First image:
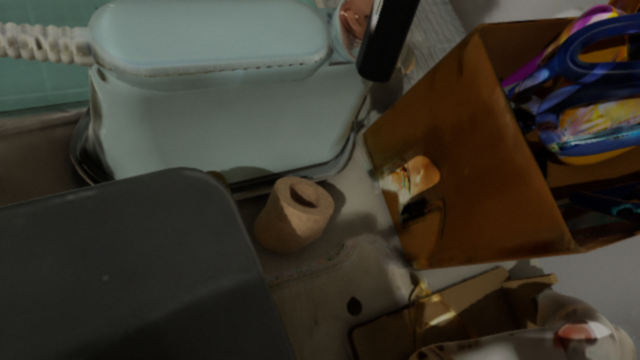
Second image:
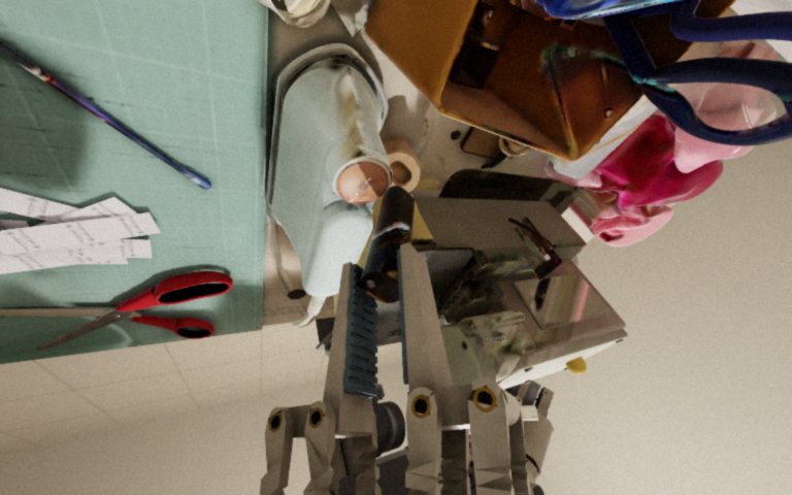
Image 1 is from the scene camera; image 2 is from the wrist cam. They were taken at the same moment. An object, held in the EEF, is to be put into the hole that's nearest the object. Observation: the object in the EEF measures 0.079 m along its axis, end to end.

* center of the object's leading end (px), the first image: (372, 72)
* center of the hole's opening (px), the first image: (304, 195)
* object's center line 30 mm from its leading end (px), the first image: (393, 8)
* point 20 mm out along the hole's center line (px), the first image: (317, 167)
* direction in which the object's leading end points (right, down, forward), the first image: [-0.20, 0.72, 0.66]
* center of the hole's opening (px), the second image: (398, 173)
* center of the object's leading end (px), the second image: (399, 199)
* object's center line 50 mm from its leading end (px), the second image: (390, 248)
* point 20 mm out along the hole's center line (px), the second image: (397, 178)
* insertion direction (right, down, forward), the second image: [0.09, -0.41, 0.91]
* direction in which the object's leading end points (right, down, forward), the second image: [0.10, -0.64, 0.76]
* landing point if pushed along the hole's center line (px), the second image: (406, 175)
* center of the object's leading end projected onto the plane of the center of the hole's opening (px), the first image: (311, 202)
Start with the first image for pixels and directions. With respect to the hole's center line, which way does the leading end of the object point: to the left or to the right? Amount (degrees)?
right, 7°
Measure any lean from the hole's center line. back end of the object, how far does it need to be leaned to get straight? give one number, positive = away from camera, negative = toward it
+14°
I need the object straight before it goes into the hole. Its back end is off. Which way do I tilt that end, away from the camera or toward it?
Away from the camera.
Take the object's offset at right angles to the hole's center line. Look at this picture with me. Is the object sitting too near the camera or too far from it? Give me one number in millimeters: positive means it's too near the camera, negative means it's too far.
+4.2 mm
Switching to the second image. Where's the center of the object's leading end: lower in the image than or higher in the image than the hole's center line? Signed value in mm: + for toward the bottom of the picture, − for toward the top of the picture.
+1.6
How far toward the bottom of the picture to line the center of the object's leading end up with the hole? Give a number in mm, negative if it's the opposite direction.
-1.6
